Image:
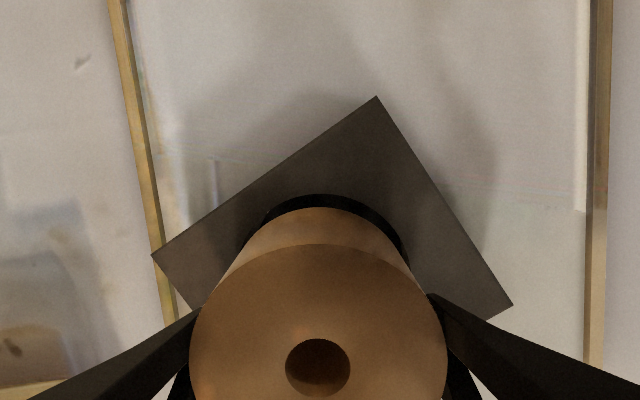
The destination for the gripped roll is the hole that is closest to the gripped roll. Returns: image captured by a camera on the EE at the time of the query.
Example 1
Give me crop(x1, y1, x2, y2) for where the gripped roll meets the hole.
crop(210, 100, 510, 400)
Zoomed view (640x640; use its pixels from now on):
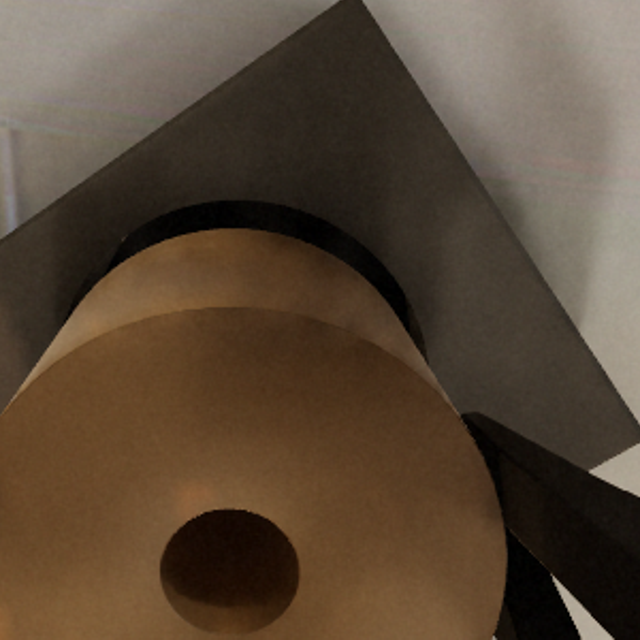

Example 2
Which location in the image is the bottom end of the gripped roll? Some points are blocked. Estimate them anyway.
[233, 412]

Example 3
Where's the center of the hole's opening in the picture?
[239, 384]

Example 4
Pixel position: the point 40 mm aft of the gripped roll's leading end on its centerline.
[230, 537]

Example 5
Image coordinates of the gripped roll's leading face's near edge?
[271, 230]

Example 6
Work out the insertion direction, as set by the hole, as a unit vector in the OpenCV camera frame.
[0.08, -0.17, 0.98]

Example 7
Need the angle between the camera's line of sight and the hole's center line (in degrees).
22 degrees

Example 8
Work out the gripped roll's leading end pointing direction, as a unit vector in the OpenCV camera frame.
[0.01, -0.17, 0.98]

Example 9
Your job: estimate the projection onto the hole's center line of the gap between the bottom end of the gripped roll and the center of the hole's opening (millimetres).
4.2 mm

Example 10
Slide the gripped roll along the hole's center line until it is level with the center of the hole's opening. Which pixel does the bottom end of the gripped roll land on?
[235, 402]

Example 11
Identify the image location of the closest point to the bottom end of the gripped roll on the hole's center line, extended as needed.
[237, 392]

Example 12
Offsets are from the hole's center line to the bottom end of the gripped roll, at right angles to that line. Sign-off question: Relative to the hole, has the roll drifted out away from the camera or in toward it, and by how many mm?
Out away from the camera, 3.8 mm

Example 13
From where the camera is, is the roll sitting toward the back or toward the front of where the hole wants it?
back

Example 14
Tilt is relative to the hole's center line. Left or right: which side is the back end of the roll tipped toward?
Right

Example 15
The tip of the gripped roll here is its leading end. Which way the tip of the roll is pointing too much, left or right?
It points too much to the left.

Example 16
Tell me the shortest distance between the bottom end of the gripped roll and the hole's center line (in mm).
3.8 mm
